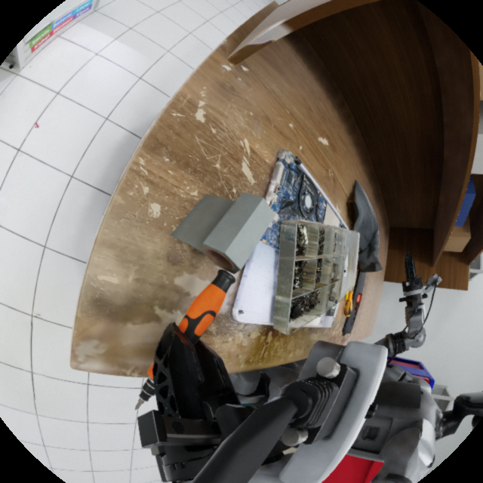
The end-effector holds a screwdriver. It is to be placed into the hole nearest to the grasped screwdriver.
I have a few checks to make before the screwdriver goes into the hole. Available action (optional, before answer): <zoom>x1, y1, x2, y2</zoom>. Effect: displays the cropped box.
<zoom>160, 200, 320, 360</zoom>
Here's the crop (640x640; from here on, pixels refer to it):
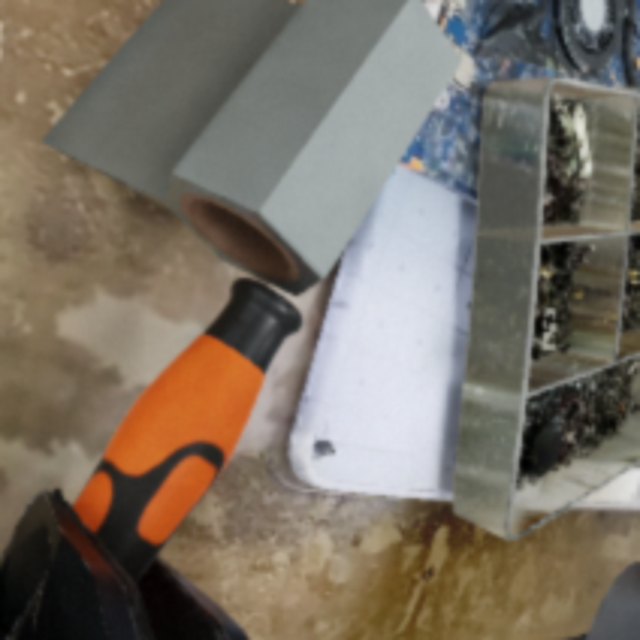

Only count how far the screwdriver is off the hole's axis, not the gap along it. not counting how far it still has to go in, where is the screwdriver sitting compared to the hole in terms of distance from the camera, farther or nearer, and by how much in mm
farther, 10.2 mm

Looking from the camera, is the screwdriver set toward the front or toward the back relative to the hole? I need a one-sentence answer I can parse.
It is set toward the back.
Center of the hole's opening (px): (238, 239)
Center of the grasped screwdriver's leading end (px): (273, 295)
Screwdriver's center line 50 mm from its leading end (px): (126, 513)
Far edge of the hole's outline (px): (230, 254)
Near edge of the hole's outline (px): (247, 221)
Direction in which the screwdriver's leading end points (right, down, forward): [0.52, -0.75, 0.40]
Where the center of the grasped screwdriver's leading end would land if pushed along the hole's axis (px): (279, 286)
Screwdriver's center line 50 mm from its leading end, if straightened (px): (127, 514)
